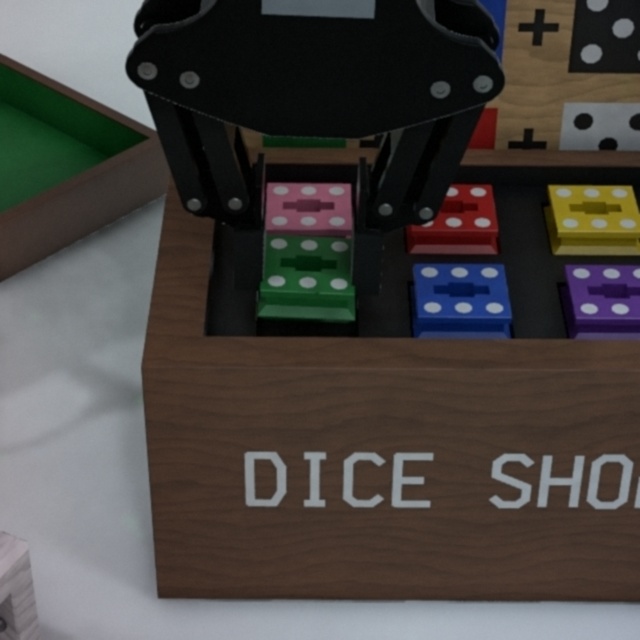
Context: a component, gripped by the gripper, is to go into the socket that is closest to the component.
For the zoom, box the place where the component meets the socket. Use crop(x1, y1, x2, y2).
crop(240, 180, 470, 410)
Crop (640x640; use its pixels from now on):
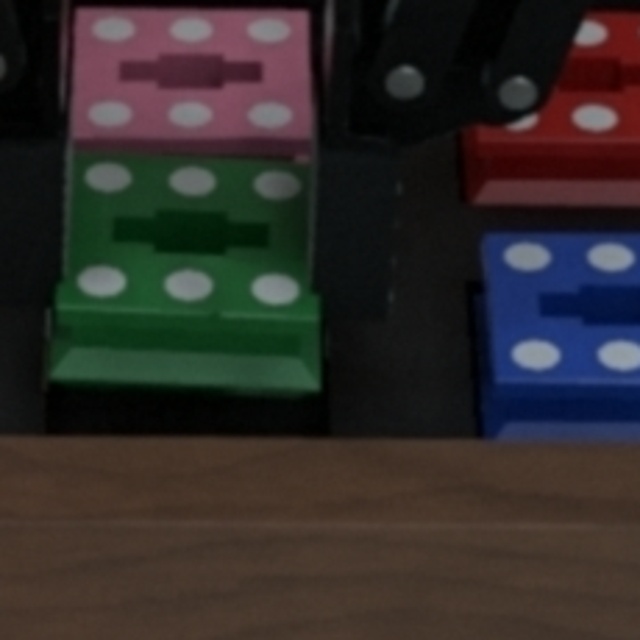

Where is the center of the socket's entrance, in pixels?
[187, 360]

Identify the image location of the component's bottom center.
[186, 321]

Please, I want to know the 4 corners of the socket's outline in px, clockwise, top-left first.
[48, 277], [327, 279], [332, 448], [39, 445]

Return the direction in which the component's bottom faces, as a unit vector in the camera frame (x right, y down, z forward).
[-0.04, 0.77, 0.63]

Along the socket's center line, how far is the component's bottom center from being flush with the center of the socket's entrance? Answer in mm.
4 mm

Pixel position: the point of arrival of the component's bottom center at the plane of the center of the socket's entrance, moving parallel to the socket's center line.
[186, 355]

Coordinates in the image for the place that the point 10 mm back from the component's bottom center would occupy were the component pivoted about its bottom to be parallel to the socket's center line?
[186, 237]

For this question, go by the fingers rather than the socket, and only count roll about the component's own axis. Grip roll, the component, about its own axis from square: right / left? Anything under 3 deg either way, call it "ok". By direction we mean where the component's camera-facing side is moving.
ok

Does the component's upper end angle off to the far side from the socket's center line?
No

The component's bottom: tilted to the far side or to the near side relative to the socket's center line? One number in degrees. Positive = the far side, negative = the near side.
3
